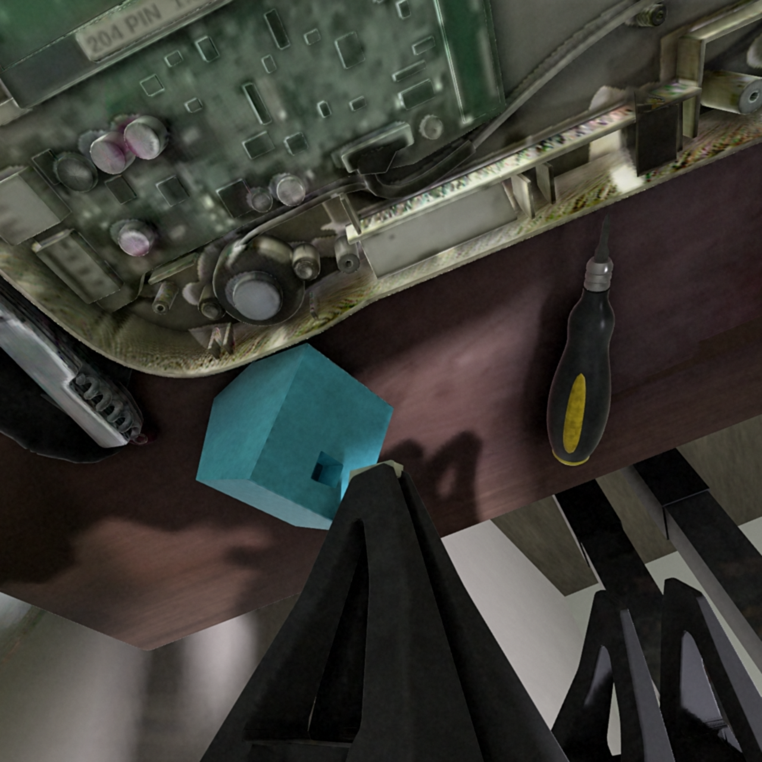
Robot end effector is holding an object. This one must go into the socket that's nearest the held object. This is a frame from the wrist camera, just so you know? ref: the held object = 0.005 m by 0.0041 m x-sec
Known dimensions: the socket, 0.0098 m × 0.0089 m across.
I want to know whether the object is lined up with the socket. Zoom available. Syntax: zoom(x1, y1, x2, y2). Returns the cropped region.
zoom(300, 420, 420, 540)
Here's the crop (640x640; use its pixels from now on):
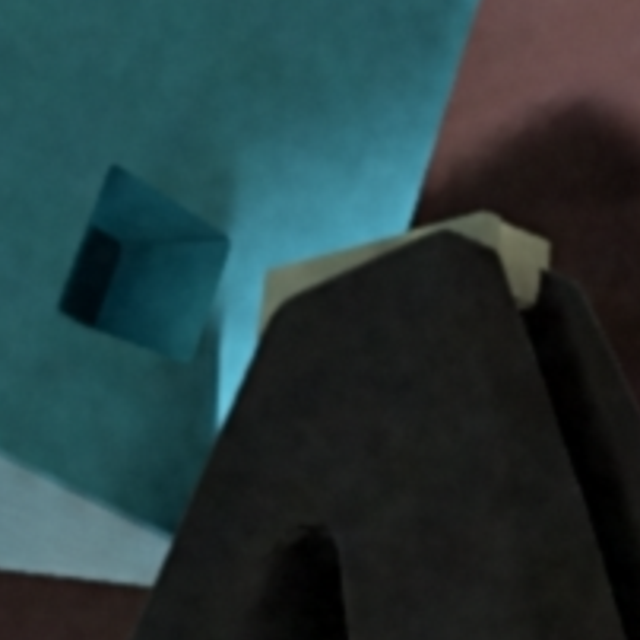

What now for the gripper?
Tilt the object's tail end 8° toward the bottom of the picture, pivoting on its leading end. Roll it 8° clockwise, as seen from its tail end. Move the object 2.7 mm toward the top of the picture and 3.5 mm to the near side. Then guide it straight in.

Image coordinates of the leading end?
(293,318)

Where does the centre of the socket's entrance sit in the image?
(148,271)

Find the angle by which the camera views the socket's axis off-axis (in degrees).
37°

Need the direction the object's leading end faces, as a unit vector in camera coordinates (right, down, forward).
[-0.67, 0.30, 0.68]

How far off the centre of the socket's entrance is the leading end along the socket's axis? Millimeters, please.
8.5 mm

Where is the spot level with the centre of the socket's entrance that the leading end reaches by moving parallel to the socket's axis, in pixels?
(197,319)

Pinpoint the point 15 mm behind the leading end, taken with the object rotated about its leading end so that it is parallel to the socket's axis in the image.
(485,316)
